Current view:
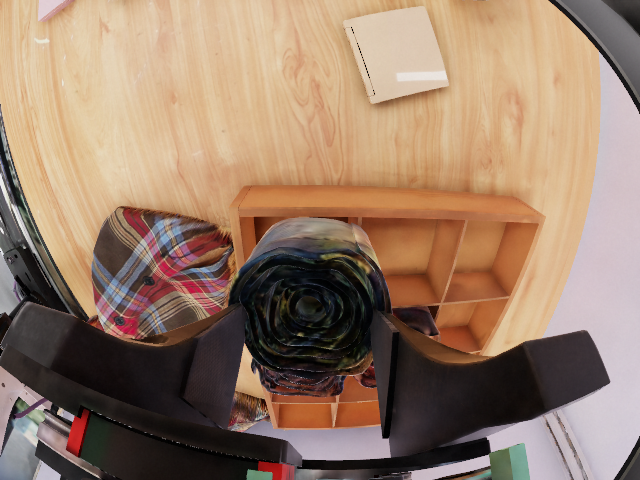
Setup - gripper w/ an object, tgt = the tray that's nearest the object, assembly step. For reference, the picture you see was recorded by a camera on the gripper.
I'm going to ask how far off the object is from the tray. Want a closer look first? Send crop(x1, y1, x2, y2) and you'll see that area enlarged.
crop(120, 120, 420, 420)
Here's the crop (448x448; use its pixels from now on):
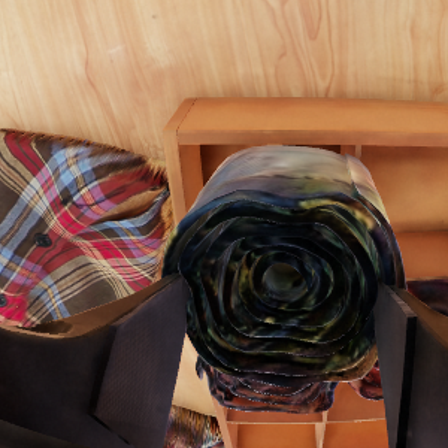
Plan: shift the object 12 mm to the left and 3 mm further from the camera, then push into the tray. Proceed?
No. Swing the object's tail end 4° to the right and 9° further from the camera, pivoting on its leading end. Then make that move, and slide it straight in.
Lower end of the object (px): [292, 227]
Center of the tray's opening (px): [267, 219]
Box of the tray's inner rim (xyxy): [177, 143, 356, 280]
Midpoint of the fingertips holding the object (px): [284, 269]
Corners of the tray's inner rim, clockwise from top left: [177, 143], [356, 144], [342, 280], [196, 279]
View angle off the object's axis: 26°
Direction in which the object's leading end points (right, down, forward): [0.04, -0.33, 0.94]
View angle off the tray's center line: 34°
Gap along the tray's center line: 10 mm
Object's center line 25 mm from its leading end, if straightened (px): [293, 261]
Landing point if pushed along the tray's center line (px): [292, 215]
